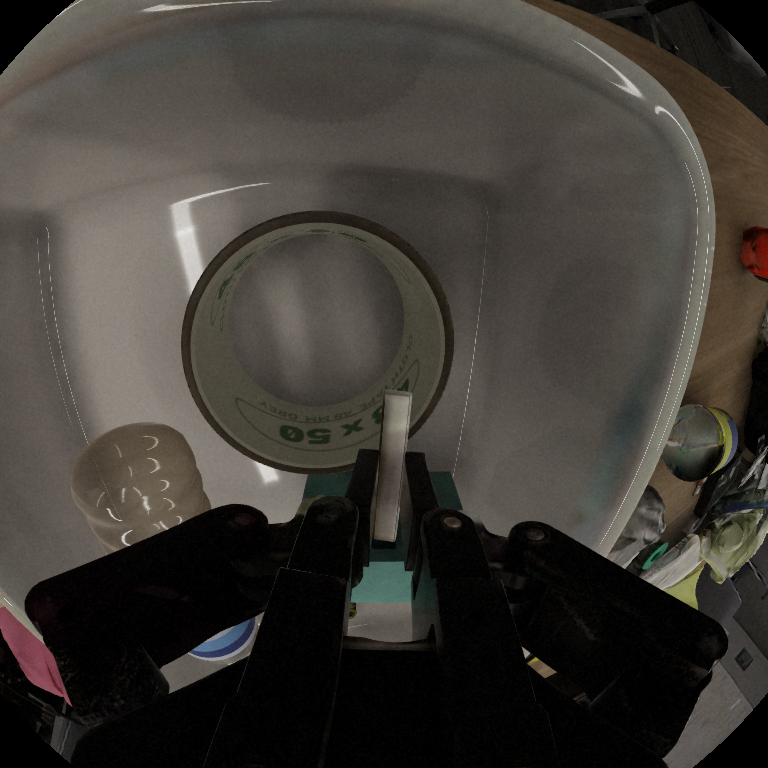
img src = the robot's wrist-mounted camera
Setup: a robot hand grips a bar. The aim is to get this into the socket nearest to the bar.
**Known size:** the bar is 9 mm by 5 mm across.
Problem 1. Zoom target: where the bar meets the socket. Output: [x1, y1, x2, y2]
[340, 460, 460, 580]
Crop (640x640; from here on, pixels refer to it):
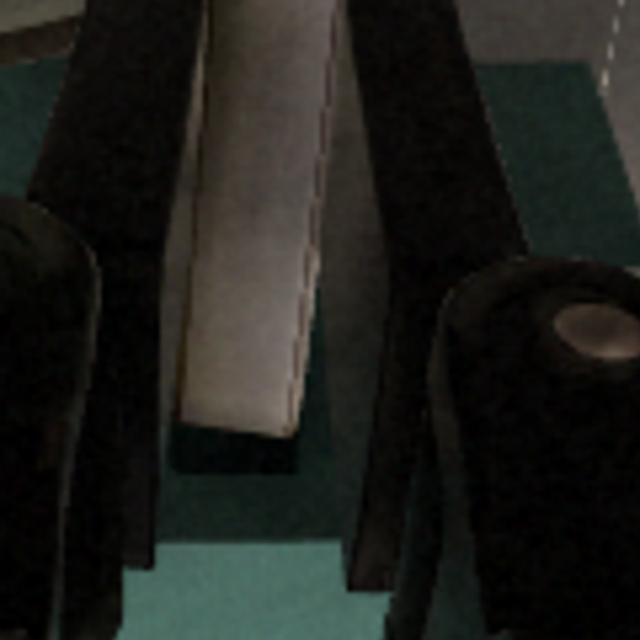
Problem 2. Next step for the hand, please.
Tilt the bar's rear end 8° to the near side, pivoting on its leading end. Twist it 11° counterclockwise, as seen from its rear end. Shift the bar 1.6 mm to the far side. Then guide it straight in.
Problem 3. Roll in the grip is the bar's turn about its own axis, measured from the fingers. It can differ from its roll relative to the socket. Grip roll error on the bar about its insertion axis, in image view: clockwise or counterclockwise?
clockwise
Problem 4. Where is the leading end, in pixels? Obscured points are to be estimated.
(236, 412)
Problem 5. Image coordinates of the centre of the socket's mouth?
(236, 443)
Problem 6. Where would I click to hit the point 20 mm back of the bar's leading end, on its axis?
(258, 193)
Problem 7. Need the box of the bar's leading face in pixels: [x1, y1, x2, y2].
[169, 382, 301, 442]
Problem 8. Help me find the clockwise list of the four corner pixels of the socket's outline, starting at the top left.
(167, 412), (302, 412), (308, 473), (168, 473)
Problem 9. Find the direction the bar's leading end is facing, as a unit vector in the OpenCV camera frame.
[-0.07, 0.96, 0.26]
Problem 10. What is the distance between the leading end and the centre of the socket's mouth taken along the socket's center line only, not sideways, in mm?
5.5
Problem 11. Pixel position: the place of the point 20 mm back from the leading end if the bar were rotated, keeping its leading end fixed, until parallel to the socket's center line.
(252, 216)
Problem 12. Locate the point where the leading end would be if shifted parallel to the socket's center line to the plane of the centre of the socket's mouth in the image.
(232, 459)
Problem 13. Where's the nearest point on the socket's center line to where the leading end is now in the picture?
(240, 396)
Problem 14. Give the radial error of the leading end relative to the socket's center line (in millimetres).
1.6
